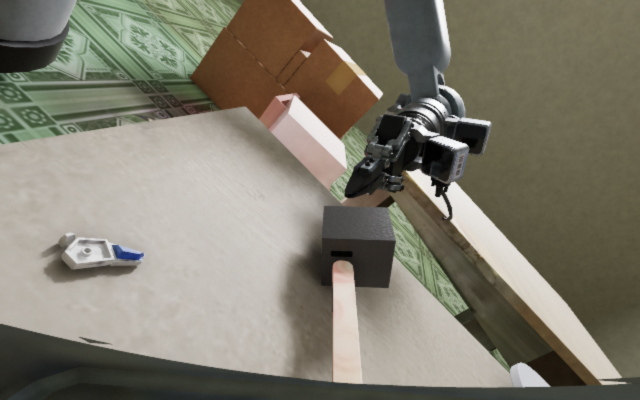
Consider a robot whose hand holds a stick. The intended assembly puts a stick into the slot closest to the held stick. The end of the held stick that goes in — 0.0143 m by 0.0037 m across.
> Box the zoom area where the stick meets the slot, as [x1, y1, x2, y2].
[310, 240, 410, 340]
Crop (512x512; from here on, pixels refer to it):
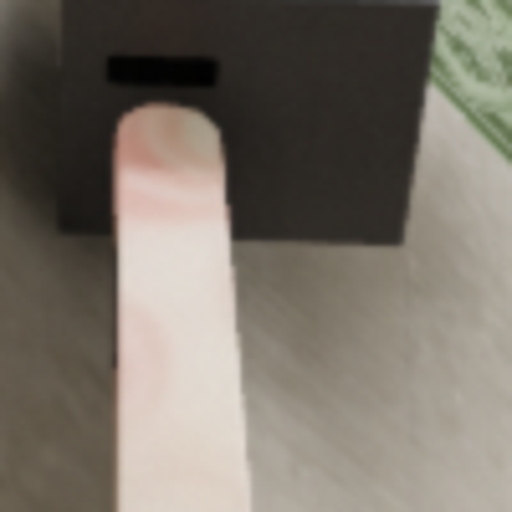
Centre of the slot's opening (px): [162, 71]
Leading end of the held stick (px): [167, 114]
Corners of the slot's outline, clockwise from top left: [107, 54], [218, 58], [216, 87], [106, 84]
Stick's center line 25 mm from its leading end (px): [171, 239]
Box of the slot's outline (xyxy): [106, 54, 218, 87]
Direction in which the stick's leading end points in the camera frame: [0.04, -0.47, 0.88]
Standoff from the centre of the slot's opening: 7 mm
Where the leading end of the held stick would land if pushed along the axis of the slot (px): [166, 80]
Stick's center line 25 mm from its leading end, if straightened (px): [169, 244]
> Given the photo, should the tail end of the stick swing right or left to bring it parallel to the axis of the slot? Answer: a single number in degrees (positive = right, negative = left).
0
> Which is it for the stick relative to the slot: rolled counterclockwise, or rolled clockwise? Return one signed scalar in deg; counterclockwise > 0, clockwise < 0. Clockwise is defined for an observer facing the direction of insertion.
-3
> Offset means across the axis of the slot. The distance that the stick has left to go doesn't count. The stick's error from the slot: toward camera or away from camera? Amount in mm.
Away from camera, 2 mm.
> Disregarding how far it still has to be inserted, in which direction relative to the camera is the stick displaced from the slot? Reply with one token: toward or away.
away
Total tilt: 2°
